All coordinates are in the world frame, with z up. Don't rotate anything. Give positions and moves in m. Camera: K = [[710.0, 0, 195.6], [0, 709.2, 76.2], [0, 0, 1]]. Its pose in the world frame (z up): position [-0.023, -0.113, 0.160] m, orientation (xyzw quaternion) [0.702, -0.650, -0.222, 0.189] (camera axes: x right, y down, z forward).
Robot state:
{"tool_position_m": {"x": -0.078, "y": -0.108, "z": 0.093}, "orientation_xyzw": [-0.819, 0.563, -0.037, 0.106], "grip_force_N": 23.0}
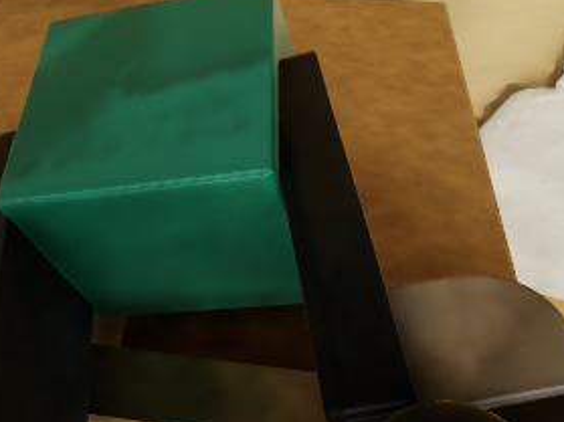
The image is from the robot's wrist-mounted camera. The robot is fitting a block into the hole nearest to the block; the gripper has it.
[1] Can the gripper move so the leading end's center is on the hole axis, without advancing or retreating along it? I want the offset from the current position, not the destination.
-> {"x": 0.000, "y": -0.001, "z": 0.003}
